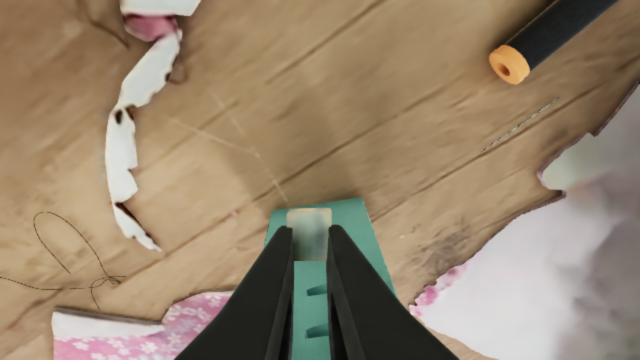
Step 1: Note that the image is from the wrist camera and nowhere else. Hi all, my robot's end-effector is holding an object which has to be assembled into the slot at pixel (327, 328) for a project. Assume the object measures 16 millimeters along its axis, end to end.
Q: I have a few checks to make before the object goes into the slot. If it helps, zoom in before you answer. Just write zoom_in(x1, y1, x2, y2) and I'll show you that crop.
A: zoom_in(190, 90, 460, 360)
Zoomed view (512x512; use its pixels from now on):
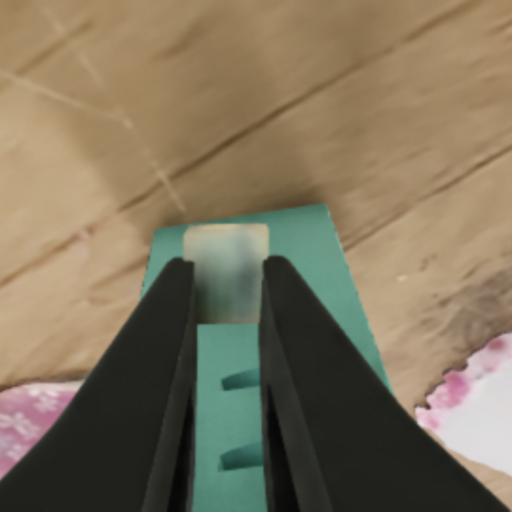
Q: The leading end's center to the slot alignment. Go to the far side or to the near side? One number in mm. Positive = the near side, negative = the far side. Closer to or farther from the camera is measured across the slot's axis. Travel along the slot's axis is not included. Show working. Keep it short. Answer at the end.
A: Leading end at [225, 320], slot at [260, 453]
Gap along the axis ≈ 35.4 mm
Pushed straight in, it lands at [263, 505]
Its miss has a component of 51.9 px to the near side
Scale that way ≈ 5.35 px/mm
Offset = 51.9 / 5.35 = 9.7 mm
Answer: -9.7
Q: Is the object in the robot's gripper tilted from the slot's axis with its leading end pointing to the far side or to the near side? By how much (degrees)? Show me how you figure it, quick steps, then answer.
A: Leading end at [225, 320]
10 mm back along its center line: [226, 263]
If it were straight, that would be at [212, 255]
The difference has a component of 8.4 px to the near side
At about 4.22 px/mm, that's 8.4 / 4.22 = 2.0 mm
Its rear end leans asin(2.0 / 10) = 12° that way, so its leading end points to the far side
Answer: Far side, 12°
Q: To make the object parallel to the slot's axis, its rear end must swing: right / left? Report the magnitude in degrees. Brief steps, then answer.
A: Leading end at [225, 320]
10 mm back along its center line: [226, 263]
If it were straight, that would be at [212, 255]
The difference has a component of 11.7 px right
At about 8.15 px/mm, that's 11.7 / 8.15 = 1.4 mm
Its rear end leans asin(1.4 / 10) = 8° that way, so its leading end points left
Answer: Left, 8°
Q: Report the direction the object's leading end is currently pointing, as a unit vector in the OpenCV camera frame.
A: [-0.02, 0.84, 0.55]
